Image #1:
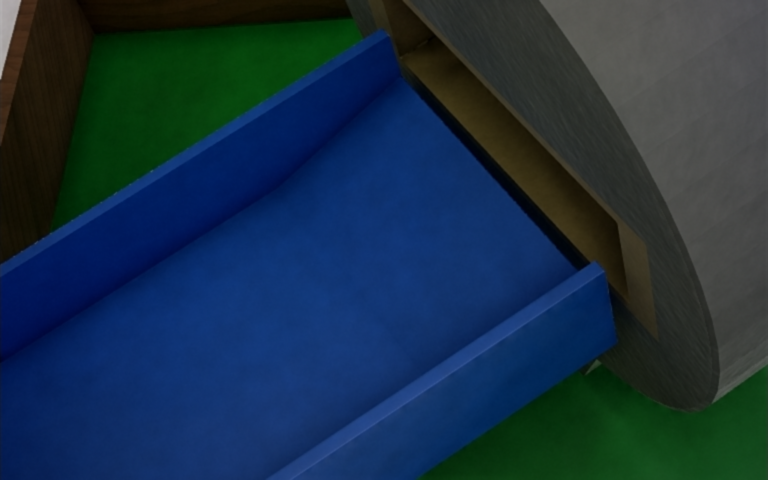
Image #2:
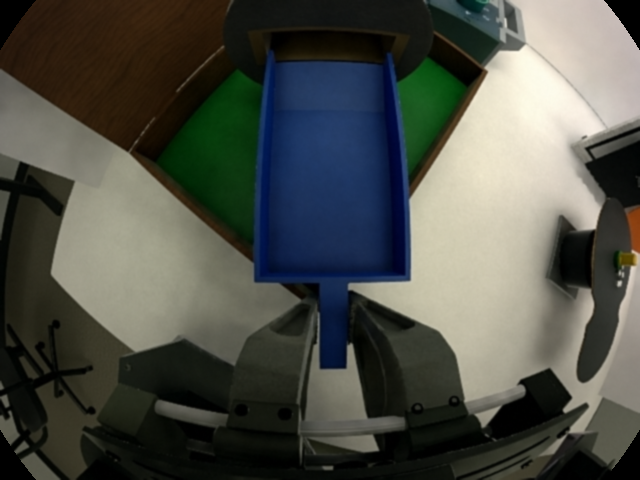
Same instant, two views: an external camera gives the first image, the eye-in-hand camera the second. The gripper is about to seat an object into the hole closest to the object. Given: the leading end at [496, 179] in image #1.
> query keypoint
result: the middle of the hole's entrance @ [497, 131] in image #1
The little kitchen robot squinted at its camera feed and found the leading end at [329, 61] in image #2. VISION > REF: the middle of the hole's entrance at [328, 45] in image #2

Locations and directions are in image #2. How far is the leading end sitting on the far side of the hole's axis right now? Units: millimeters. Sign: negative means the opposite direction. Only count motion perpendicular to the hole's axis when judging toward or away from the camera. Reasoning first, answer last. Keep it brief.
Image #2: leading end at [329, 61], hole at [328, 45]
Image #1: leading end at [496, 179], hole at [497, 131]
Let g be the gap along the axis, d the offset away from image #2's camera, and s the offset to the right in image #2
s ≈ -0.1 mm
In image #2 it looks 11.0 mm out along the axis: 0.7 g + 0.71 d = 11.0
In image #1 it looks 5.5 mm out along the axis: 0.97 g + 0.19 d - 0.16 s = 5.5
Solving: g = 3.2 mm, d = 12.3 mm
Answer: 12.3

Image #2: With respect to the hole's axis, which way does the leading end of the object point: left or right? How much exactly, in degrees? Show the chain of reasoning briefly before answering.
Leading end at [329, 61]
50 mm back along its center line: [330, 122]
If it were straight, that would be at [332, 123]
The difference has a component of 1.0 px left
At about 1.71 px/mm, that's 1.0 / 1.71 = 0.6 mm
Its tail end leans asin(0.6 / 50) = 1° that way, so its leading end points right
Answer: Right, 1°

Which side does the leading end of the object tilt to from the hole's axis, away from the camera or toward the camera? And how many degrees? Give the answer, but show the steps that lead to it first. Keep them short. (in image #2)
If it were straight, the object would be seen about 48° from end-on
It's seen about 47° from end-on
Its tail end leans 48 - 47 = 1° toward the camera, so its leading end points away from the camera
Answer: Away, 1°

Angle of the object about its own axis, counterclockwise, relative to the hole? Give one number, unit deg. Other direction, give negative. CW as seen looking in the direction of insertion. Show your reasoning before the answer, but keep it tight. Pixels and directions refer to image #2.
Across its leading end, its midline runs from [271, 62] to [386, 65]
Matched to the hole, that would run from [270, 62] to [386, 65]
So it's rolled about 1° counterclockwise
Answer: 1
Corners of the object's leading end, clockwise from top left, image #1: [381, 27], [605, 270], [618, 343], [405, 104]
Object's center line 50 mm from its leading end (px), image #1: [286, 314]
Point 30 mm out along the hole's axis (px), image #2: [330, 80]
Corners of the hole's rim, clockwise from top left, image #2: [261, 32], [396, 36], [385, 63], [268, 61]
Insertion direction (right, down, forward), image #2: [-0.01, -1.00, 0.04]
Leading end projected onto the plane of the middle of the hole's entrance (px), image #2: [329, 57]
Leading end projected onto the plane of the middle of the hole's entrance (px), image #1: [508, 170]

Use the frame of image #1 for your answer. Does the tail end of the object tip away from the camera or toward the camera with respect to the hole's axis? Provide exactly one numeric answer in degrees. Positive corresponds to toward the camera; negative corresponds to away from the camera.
0

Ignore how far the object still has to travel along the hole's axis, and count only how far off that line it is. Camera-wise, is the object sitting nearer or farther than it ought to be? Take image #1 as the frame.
farther

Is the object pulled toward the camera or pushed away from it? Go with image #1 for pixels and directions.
pushed
